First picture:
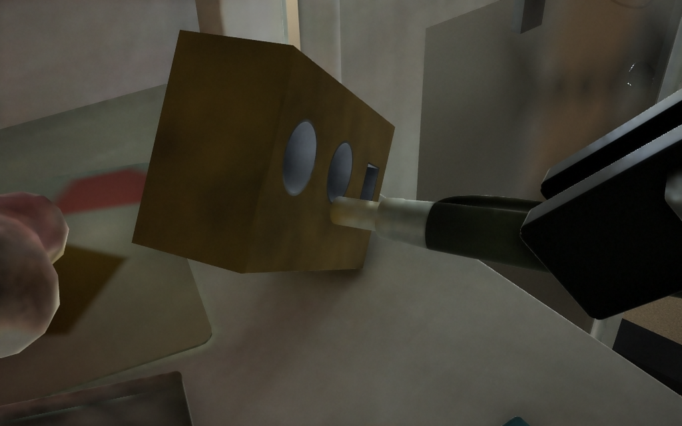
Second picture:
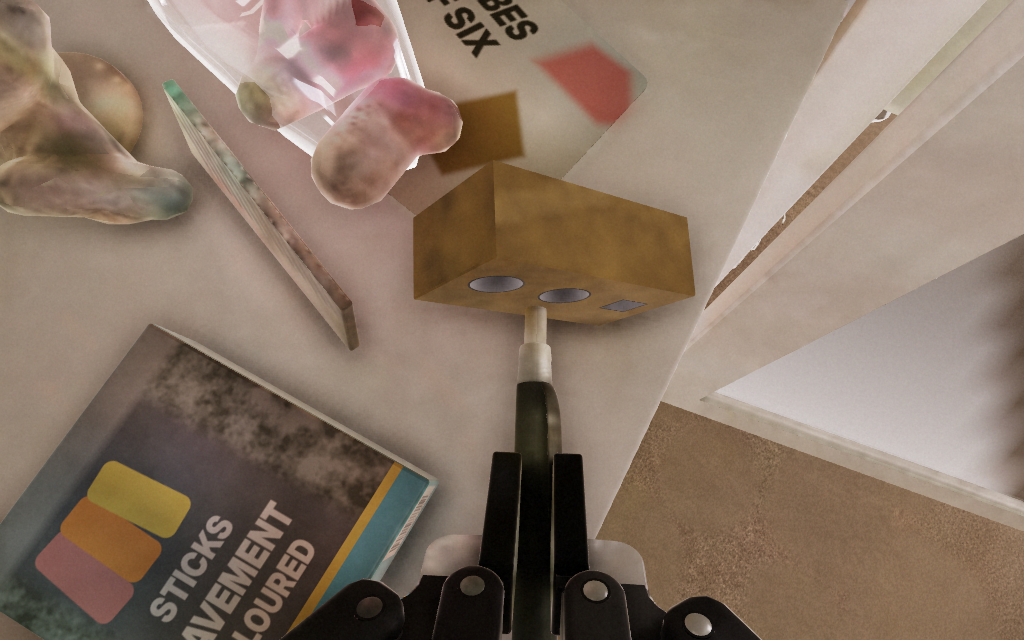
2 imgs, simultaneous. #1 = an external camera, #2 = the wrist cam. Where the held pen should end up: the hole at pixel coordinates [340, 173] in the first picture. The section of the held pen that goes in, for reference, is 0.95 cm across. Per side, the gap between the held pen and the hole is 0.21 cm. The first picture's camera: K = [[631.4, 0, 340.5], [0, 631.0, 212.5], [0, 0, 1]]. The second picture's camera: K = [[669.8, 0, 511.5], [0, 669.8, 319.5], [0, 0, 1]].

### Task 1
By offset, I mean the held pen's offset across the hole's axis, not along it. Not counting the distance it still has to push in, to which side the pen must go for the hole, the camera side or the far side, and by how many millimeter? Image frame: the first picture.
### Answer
To the far side, 4.0 mm.
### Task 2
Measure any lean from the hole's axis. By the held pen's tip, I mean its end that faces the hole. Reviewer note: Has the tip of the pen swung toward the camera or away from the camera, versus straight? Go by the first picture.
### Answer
The tip has swung 6° away from the camera.
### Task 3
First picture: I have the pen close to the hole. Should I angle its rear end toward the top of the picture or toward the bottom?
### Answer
Bottom
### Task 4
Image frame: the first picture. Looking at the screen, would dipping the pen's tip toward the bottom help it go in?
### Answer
No
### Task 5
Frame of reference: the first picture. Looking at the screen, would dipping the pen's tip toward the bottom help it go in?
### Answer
No
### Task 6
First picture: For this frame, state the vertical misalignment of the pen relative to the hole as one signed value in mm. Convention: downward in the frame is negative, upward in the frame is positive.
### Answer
-8.1 mm
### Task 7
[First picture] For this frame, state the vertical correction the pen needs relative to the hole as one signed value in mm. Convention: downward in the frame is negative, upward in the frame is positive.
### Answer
+8.1 mm
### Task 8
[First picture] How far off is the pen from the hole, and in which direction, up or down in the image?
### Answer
8.1 mm down
